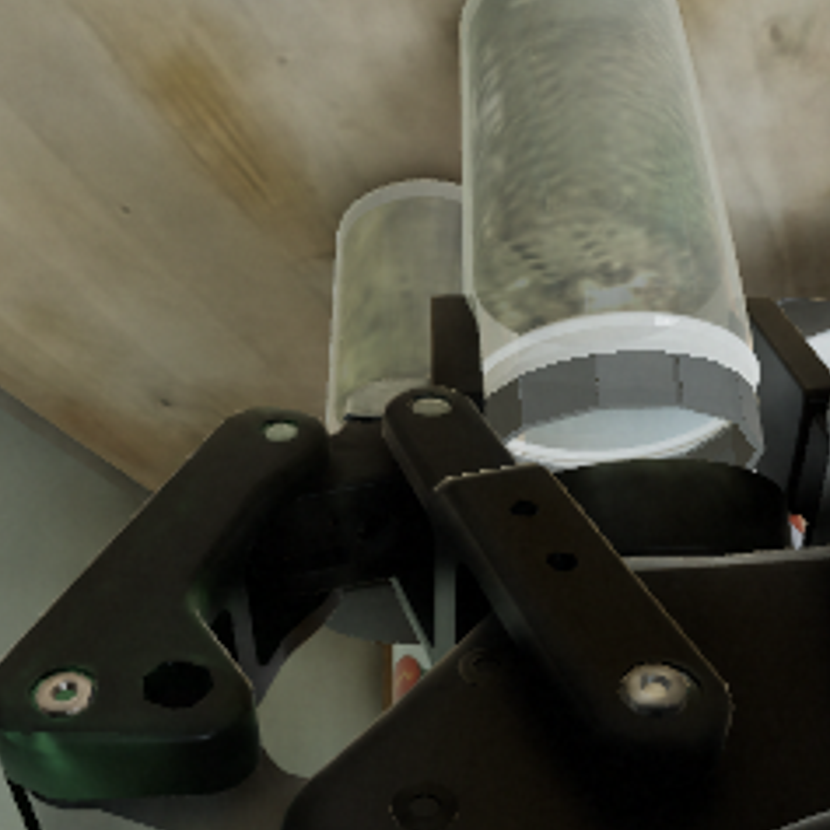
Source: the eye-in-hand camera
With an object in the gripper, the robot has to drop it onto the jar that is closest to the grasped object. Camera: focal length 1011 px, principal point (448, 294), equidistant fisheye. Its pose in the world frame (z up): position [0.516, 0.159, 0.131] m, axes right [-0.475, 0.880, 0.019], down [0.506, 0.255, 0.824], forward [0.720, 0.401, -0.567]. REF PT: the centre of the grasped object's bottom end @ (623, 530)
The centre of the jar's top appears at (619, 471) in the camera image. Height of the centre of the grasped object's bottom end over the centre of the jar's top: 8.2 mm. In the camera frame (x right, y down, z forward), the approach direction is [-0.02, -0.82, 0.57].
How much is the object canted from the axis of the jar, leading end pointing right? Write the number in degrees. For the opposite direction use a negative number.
0

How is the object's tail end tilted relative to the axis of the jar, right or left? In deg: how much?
0 degrees

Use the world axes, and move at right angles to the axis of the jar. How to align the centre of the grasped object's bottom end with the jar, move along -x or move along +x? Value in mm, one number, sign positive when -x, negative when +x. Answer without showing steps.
+3.0

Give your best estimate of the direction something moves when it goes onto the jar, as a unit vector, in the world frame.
[0.00, 0.00, -1.00]

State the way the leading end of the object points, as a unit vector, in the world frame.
[0.01, 0.01, -1.00]

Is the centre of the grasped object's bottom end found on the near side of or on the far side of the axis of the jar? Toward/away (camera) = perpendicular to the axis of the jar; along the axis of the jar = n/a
Far side

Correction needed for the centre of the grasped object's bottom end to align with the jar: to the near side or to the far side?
Near side

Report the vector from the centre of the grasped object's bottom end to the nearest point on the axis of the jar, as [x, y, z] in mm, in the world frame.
[-3.0, -2.1, 0.0]

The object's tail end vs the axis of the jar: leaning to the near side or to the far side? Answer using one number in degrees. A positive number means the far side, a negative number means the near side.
-1
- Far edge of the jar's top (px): (624, 523)
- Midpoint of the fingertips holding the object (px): (598, 343)
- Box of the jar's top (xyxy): [477, 403, 760, 524]
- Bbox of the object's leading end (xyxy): [458, 457, 787, 584]
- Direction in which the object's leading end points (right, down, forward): [-0.01, -0.81, 0.58]
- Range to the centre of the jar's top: 15.5 cm
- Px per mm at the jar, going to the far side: 2.6
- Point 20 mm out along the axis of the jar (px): (631, 596)
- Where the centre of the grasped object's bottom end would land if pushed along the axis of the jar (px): (618, 481)
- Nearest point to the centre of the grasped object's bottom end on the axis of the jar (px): (624, 521)
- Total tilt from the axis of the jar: 1 degree
